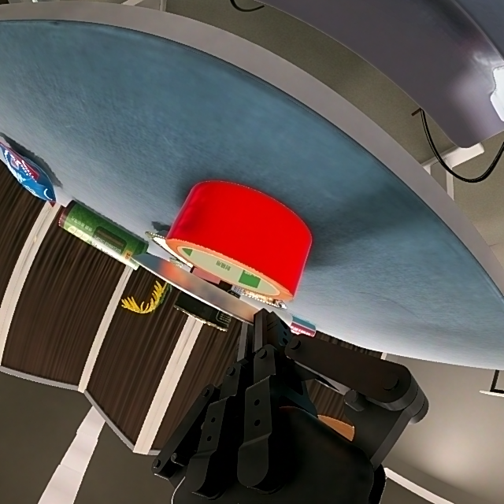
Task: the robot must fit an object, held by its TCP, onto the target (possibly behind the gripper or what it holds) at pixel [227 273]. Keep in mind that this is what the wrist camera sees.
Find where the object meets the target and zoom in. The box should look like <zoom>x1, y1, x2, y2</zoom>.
<zoom>140, 150, 380, 390</zoom>
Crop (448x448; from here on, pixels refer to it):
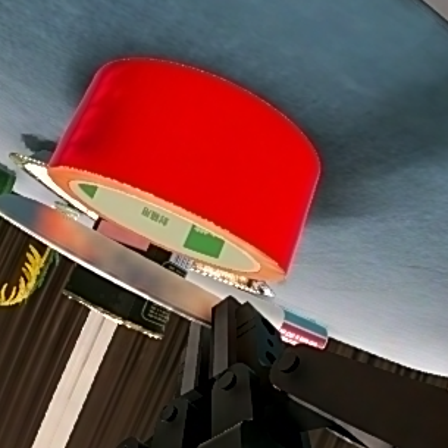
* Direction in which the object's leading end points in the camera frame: [0.45, -0.86, 0.22]
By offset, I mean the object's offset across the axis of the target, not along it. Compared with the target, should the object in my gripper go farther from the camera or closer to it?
It should go closer to the camera.
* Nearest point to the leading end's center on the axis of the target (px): (150, 255)
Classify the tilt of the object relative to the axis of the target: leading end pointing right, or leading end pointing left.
Right
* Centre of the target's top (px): (162, 230)
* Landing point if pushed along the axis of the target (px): (147, 234)
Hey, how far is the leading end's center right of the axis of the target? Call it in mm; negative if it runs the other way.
-5.1
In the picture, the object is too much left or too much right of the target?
Too much left
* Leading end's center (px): (137, 256)
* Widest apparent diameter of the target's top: 261 px
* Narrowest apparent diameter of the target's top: 44 px
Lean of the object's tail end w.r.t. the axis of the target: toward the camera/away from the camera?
Away
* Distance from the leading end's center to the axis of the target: 28.4 mm
